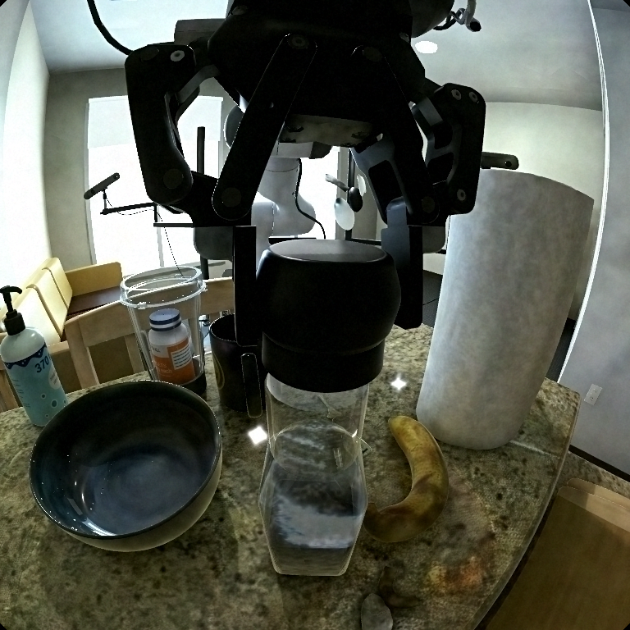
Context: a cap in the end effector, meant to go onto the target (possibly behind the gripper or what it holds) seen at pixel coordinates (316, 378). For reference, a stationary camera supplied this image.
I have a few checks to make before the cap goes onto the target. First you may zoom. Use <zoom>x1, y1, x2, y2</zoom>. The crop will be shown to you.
<zoom>200, 190, 450, 440</zoom>
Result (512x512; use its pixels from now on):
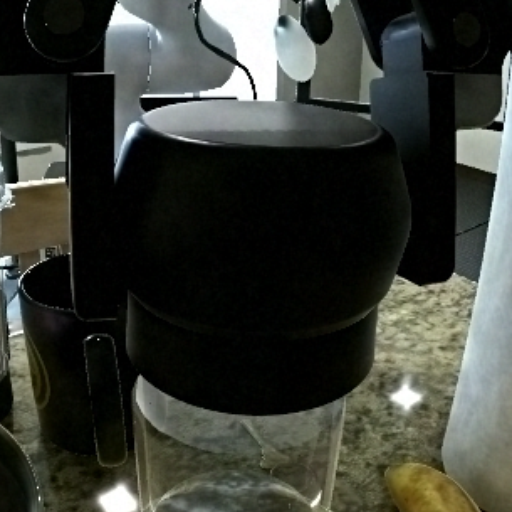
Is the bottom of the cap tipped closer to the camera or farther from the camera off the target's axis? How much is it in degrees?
farther, 0.5 degrees
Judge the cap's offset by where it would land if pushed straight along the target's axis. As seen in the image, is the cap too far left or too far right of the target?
Too far right
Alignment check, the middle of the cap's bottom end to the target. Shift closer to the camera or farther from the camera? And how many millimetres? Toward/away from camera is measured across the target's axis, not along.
farther, 2.3 mm
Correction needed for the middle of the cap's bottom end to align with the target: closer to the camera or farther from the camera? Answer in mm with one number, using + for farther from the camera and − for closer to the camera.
+2.3
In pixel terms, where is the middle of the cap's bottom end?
[250, 339]
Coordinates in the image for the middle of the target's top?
[238, 385]
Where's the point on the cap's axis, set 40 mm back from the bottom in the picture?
[262, 132]
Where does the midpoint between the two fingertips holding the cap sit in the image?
[262, 306]
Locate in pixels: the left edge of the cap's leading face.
[128, 332]
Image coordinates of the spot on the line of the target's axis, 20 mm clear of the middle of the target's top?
[241, 299]
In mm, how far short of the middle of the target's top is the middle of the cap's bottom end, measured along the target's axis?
12.5 mm
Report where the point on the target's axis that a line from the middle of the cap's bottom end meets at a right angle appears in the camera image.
[240, 333]
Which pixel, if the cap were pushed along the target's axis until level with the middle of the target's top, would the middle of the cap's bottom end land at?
[248, 392]
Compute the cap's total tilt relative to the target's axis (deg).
1.0 degrees
